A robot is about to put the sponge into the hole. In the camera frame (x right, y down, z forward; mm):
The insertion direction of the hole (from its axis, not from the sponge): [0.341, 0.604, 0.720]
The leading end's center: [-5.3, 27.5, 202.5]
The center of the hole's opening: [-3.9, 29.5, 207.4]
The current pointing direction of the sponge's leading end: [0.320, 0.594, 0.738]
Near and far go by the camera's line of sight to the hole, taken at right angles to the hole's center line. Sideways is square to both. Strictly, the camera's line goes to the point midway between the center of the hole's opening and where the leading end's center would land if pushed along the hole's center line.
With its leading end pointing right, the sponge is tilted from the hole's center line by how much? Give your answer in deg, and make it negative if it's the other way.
-0.6
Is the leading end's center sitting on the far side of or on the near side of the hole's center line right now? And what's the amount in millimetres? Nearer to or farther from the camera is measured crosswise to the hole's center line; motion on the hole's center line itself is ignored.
near side, 1.6 mm
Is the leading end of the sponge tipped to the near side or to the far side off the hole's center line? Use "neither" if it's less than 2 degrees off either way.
neither
